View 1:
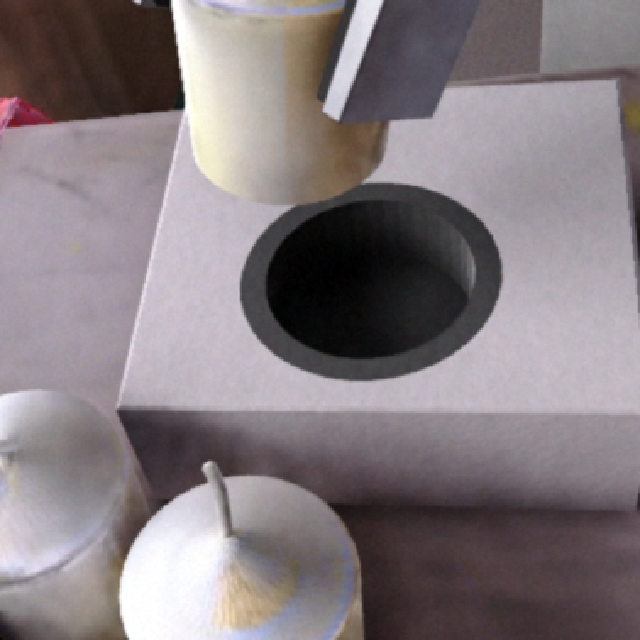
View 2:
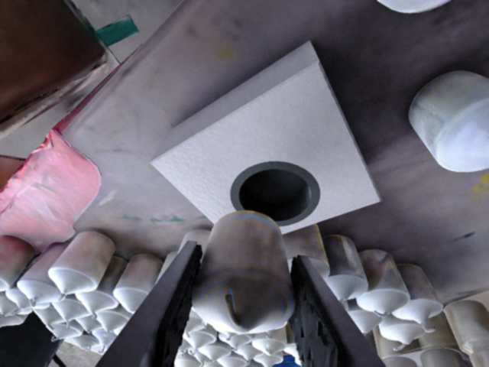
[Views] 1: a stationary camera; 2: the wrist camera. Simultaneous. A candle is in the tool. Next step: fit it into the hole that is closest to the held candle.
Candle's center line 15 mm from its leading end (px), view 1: (287,78)

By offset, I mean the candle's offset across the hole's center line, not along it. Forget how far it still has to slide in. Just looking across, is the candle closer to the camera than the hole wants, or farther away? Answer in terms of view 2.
farther away
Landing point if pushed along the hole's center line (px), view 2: (249,198)
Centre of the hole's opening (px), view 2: (274,197)
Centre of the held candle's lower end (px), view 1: (289,151)
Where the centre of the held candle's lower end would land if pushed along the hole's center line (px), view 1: (307,251)

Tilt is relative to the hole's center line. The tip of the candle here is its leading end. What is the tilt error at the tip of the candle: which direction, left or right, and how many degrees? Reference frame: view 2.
Left, 2°

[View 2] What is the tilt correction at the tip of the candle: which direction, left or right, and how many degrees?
Right, 2°
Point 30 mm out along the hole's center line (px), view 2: (275,241)

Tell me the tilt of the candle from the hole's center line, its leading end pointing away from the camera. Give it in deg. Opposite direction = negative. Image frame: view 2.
+9

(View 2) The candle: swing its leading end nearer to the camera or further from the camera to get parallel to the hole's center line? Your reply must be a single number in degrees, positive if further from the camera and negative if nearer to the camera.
-9

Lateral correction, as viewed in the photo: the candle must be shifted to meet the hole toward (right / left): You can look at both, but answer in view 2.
Right

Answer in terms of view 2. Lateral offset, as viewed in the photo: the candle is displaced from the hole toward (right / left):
Left
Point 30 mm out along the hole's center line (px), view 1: (354,159)
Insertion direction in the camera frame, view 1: [0.17, 0.60, 0.79]
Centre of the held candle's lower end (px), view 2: (246,235)
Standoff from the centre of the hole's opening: 27 mm
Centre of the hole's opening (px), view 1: (368,275)

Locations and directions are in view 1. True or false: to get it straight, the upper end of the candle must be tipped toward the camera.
True

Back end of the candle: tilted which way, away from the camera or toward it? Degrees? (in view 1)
Away from the camera, 5°

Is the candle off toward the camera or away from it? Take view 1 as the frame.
away

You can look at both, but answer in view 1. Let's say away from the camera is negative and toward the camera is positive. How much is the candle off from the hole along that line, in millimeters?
-9 mm
